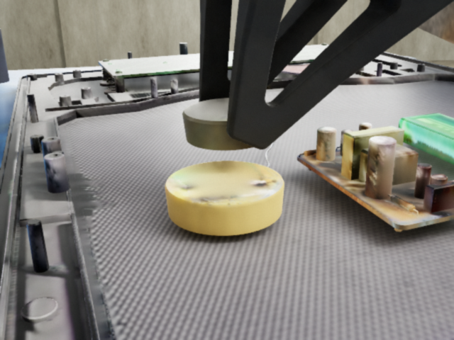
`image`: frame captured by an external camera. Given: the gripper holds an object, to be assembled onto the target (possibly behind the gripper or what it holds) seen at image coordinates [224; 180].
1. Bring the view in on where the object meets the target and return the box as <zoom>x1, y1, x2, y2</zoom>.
<zoom>90, 10, 350, 270</zoom>
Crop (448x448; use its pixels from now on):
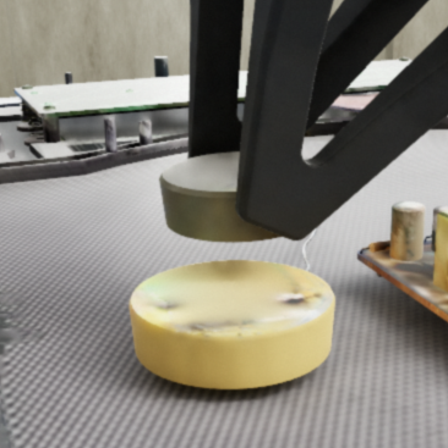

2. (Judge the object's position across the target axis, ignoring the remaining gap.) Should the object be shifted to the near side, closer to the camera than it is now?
Yes

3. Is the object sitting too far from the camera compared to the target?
Yes

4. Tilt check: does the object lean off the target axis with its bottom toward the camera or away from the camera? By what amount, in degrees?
away, 0.6°

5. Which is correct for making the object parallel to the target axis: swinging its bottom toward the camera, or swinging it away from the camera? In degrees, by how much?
toward, 0.6°

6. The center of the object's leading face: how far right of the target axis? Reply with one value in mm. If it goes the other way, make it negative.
2.1

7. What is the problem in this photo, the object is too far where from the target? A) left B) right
B

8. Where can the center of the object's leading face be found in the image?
(240, 217)

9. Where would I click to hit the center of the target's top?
(231, 293)

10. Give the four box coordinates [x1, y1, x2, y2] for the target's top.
[129, 258, 334, 336]

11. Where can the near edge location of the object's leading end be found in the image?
(241, 242)

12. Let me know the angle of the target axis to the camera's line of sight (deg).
67.8°

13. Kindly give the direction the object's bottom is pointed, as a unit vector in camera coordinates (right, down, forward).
[0.04, 0.93, 0.37]

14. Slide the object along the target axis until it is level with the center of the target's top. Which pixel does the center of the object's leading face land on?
(241, 256)
